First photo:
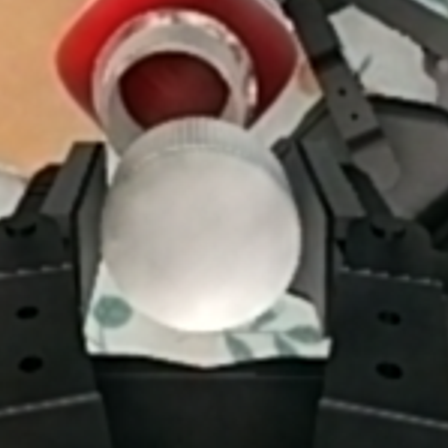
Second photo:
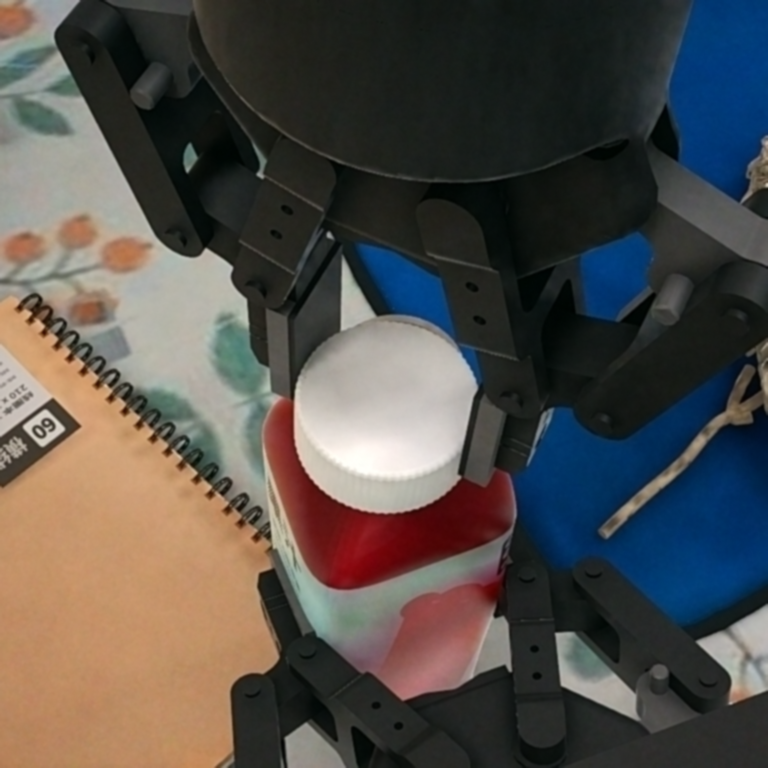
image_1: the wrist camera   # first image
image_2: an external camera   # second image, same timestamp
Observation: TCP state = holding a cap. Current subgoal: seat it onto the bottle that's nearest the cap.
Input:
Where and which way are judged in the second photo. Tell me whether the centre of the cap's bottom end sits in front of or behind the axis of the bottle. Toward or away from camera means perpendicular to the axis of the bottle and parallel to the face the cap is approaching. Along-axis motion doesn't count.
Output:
in front
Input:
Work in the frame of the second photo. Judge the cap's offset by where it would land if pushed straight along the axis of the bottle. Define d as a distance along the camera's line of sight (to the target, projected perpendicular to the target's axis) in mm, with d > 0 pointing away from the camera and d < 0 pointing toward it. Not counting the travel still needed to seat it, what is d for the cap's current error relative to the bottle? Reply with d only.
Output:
-20
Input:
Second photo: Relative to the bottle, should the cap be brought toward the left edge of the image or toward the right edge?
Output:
It should be brought toward the right edge.
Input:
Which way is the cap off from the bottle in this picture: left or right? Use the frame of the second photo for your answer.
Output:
left
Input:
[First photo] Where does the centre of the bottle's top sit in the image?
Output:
(171, 112)
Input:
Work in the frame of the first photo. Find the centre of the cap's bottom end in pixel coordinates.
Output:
(198, 205)
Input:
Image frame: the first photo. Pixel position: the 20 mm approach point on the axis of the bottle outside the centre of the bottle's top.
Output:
(169, 146)
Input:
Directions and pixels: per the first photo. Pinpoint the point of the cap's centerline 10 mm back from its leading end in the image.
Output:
(199, 227)
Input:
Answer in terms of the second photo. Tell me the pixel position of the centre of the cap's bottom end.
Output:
(384, 433)
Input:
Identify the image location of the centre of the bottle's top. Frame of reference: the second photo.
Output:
(397, 372)
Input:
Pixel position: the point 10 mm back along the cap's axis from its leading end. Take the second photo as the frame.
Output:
(386, 411)
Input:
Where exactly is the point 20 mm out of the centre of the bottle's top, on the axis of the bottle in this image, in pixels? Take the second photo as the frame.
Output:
(401, 326)
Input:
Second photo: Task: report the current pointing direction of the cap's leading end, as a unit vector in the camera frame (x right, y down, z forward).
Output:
[-0.04, 0.52, 0.85]
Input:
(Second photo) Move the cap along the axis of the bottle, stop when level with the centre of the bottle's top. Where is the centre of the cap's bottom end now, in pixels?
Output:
(383, 446)
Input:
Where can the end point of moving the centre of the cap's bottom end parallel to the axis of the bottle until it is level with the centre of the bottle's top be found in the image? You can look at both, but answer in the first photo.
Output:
(198, 192)
